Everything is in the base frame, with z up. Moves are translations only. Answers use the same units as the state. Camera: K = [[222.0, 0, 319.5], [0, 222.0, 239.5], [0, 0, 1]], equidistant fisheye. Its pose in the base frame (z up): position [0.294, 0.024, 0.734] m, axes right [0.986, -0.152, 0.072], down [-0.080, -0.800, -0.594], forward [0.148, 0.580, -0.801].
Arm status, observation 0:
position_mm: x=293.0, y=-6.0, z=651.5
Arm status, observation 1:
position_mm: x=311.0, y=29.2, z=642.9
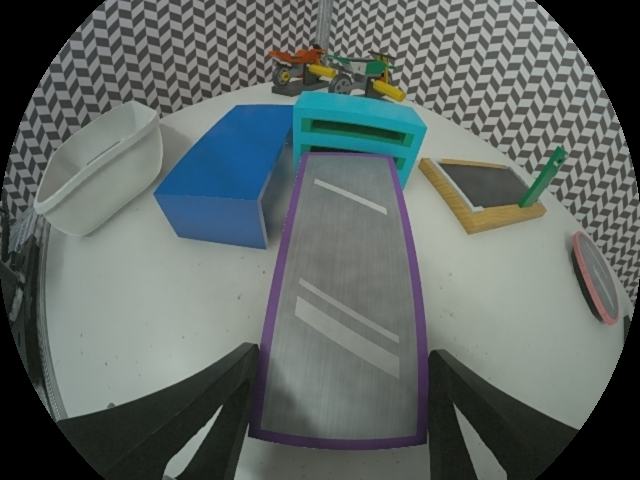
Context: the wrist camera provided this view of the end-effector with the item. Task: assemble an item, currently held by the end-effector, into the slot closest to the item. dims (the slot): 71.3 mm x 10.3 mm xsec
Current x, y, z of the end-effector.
x=311.0, y=29.2, z=642.9
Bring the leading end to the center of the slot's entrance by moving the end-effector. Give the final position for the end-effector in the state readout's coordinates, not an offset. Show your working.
Now at x=311.0, y=29.2, z=642.9
Move by x=5.3, y=0.8, z=0.6
x: 311.0 + 5.3 = 316.3
y: 29.2 + 0.8 = 30.0
z: 642.9 + 0.6 = 643.5
Answer: x=316.3, y=30.0, z=643.5
